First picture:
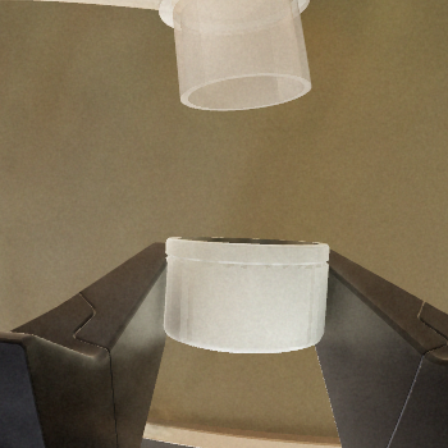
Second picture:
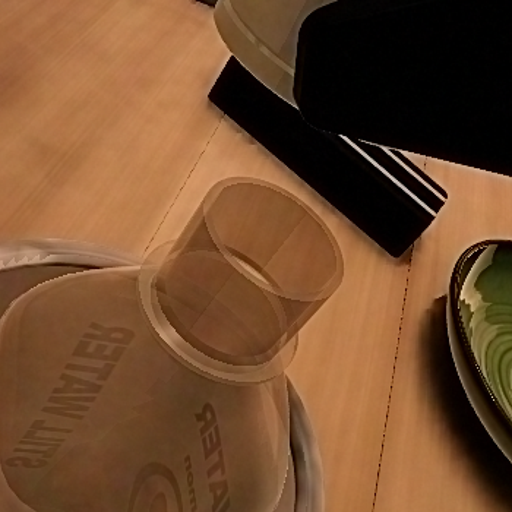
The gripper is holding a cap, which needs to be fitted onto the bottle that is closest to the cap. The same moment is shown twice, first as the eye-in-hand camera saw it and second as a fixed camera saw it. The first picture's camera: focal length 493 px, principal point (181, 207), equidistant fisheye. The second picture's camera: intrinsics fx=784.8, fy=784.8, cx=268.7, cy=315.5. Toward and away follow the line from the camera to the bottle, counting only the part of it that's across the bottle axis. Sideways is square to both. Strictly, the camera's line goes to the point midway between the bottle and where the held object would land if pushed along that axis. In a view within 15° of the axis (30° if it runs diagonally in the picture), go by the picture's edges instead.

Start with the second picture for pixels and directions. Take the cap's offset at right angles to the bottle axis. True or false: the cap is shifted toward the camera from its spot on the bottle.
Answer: True
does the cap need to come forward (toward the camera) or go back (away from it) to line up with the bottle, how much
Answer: back, 3.3 mm
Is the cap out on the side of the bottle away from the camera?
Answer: No
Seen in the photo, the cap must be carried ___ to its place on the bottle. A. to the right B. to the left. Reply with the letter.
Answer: A
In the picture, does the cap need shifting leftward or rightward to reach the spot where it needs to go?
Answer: It needs shifting rightward.
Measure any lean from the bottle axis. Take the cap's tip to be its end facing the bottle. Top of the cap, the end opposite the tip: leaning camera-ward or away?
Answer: Away
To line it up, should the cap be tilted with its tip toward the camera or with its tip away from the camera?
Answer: Tilt it 5.2° with its tip away from the camera.
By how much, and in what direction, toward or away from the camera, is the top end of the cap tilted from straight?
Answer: 5.2° away from the camera
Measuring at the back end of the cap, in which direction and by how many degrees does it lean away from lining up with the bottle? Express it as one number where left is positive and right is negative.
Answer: +5.2°
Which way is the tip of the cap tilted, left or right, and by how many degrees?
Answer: Right, 5.2 degrees
